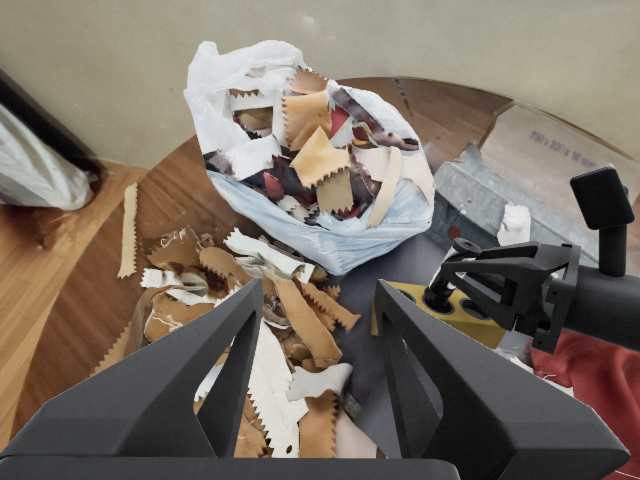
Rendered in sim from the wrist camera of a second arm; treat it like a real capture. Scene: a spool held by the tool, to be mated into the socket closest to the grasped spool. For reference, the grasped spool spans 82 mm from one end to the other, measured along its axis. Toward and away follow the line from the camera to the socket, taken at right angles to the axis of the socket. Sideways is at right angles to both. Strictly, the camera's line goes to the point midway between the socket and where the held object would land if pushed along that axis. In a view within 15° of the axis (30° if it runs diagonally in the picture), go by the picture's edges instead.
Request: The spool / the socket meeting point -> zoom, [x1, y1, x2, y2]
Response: [370, 210, 500, 340]
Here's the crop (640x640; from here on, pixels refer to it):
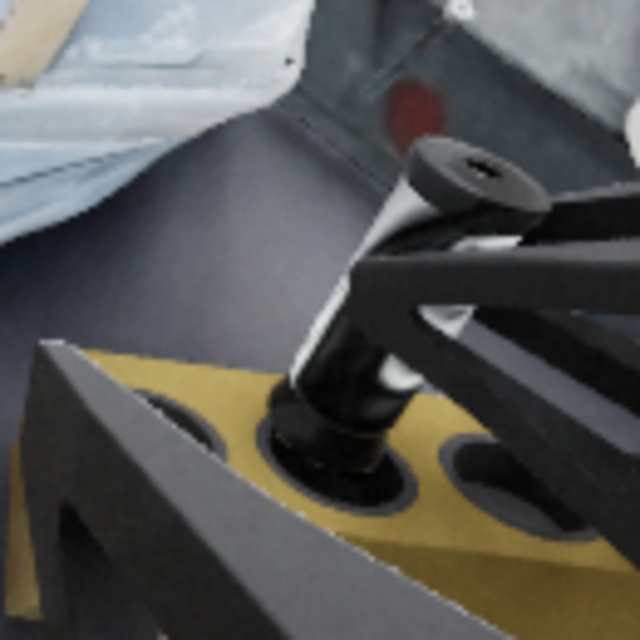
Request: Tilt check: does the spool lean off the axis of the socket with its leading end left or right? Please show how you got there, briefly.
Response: Leading end at (319, 432)
50 mm back along its center line: (415, 281)
If it were straight, that would be at (384, 265)
The difference has a component of 33.9 px right
At about 4.9 px/mm, that's 33.9 / 4.9 = 6.9 mm
Its rear end leans asin(6.9 / 50) = 8° that way, so its leading end points left
Final answer: left
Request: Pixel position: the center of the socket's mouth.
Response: (334, 460)
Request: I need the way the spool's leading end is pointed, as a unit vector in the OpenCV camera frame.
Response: [-0.19, 0.82, 0.54]
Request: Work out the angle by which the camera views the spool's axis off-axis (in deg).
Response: 55
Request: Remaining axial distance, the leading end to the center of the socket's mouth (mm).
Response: 2.2 mm
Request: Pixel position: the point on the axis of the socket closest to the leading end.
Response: (336, 453)
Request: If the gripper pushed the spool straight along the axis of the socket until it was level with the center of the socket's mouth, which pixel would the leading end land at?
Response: (317, 439)
